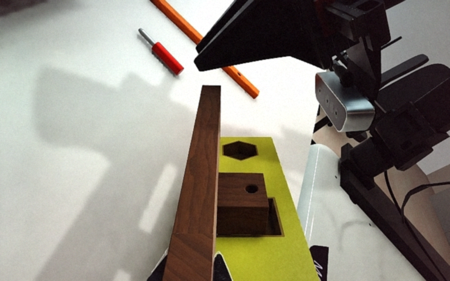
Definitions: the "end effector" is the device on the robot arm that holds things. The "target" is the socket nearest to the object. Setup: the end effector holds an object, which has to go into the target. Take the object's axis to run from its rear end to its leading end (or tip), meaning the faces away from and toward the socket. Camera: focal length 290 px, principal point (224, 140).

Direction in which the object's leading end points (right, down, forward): [-0.02, 0.86, 0.52]
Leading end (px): (235, 215)
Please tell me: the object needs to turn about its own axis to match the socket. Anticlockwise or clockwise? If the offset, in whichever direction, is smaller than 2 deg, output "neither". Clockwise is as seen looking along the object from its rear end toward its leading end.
neither
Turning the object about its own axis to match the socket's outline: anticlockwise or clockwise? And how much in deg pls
Anticlockwise, 0.9 deg
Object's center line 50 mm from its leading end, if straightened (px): (237, 137)
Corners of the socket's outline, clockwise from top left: (217, 198), (272, 198), (281, 235), (217, 235)
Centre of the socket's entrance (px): (247, 215)
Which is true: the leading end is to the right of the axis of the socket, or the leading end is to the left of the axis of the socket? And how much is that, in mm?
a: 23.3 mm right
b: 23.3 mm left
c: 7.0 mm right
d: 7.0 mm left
d
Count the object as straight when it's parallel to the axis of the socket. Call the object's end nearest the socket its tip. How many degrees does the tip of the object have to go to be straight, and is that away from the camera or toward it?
3.3°, toward the camera
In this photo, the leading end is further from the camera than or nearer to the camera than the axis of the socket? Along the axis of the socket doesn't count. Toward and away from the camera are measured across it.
Nearer
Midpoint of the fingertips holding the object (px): (194, 268)
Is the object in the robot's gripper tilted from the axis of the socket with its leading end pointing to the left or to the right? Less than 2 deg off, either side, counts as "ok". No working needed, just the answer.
ok
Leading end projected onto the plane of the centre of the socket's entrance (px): (235, 219)
